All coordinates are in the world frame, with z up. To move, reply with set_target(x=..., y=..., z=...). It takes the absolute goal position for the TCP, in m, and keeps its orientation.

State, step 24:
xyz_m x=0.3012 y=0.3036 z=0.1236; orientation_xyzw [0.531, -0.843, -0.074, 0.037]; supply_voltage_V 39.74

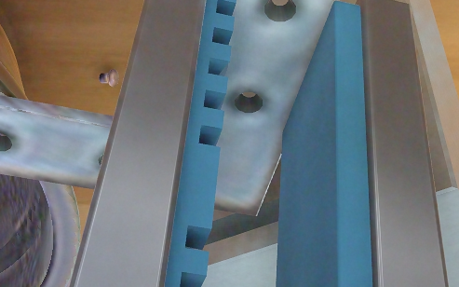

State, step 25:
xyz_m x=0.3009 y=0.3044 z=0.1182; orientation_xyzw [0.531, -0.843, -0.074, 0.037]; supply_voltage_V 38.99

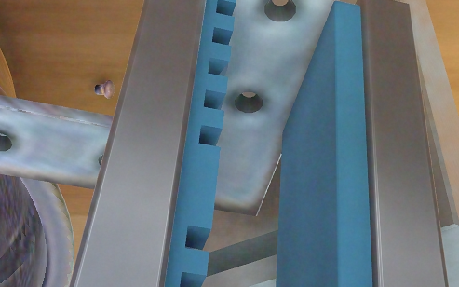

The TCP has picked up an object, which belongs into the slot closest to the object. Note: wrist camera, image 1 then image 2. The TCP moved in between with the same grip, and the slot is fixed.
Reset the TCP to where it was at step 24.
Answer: set_target(x=0.3012, y=0.3036, z=0.1236)
